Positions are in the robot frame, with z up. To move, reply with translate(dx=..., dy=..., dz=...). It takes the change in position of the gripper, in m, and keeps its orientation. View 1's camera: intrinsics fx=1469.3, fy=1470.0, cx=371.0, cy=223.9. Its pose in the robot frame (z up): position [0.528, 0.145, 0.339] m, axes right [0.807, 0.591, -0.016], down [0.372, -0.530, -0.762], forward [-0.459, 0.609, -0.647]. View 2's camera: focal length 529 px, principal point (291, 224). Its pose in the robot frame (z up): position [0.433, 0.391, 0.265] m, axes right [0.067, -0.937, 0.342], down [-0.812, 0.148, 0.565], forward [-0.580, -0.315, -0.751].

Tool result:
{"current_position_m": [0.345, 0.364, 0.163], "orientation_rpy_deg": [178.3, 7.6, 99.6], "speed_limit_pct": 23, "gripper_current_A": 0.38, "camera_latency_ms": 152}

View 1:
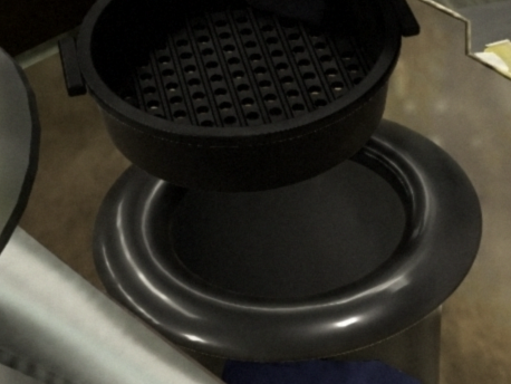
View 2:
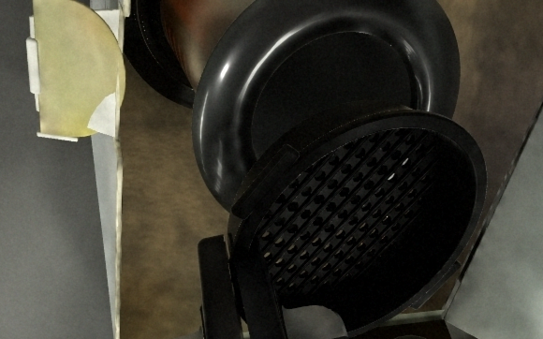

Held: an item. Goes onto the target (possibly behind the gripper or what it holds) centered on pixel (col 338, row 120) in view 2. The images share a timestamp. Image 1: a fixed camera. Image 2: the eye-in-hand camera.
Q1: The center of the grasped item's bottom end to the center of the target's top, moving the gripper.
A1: translate(dx=0.017, dy=-0.006, dz=-0.018)

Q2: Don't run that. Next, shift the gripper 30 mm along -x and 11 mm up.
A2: translate(dx=-0.030, dy=0.000, dz=0.011)
